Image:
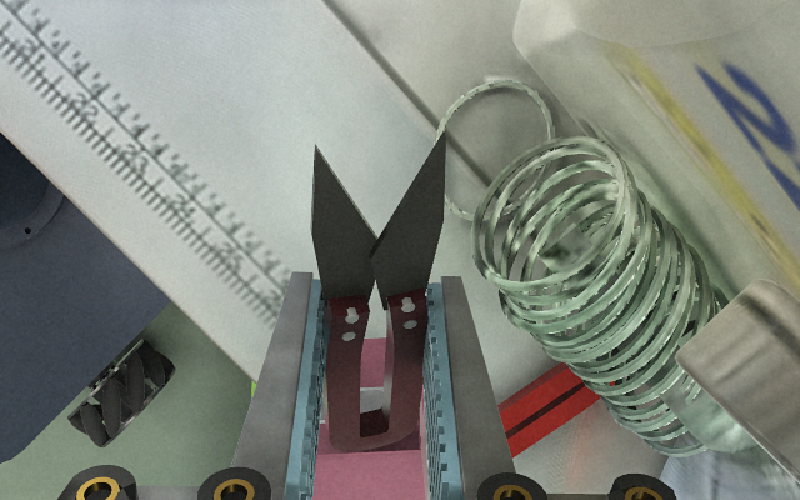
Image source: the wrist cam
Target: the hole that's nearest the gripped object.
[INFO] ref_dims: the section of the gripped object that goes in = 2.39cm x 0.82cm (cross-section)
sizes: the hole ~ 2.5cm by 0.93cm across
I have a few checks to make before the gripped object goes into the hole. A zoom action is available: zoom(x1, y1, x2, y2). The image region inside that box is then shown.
zoom(180, 90, 590, 500)
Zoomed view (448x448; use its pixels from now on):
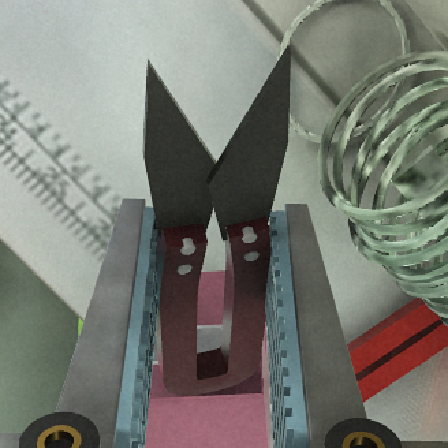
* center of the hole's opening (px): [184, 344]
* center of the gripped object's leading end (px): [208, 378]
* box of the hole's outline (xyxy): [136, 326, 231, 361]
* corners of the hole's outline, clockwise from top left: [139, 331], [231, 326], [231, 357], [136, 361]
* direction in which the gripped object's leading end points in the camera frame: [-0.05, 0.62, 0.78]
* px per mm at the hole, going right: 3.8
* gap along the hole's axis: 4.0 mm
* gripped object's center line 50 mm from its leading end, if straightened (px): [186, 257]
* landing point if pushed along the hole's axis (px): [209, 386]
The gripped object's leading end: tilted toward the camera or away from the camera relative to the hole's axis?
away
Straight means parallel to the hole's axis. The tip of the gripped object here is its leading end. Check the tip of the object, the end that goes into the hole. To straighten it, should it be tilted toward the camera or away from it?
Toward the camera
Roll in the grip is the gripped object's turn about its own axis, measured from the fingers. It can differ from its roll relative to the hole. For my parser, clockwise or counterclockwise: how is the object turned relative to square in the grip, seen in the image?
counterclockwise
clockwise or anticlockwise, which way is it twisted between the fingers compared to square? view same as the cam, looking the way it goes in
anticlockwise
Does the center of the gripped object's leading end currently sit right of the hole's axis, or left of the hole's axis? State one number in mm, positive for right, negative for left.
4.2
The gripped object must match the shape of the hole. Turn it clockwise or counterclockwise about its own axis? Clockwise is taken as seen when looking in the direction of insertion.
clockwise
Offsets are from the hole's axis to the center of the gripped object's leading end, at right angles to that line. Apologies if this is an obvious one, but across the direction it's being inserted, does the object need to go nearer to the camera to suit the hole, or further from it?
further
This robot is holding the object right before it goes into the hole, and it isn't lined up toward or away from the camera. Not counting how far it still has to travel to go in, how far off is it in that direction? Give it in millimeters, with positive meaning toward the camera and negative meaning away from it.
+14.0 mm
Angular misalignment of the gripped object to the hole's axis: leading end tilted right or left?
left
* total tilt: 7.8°
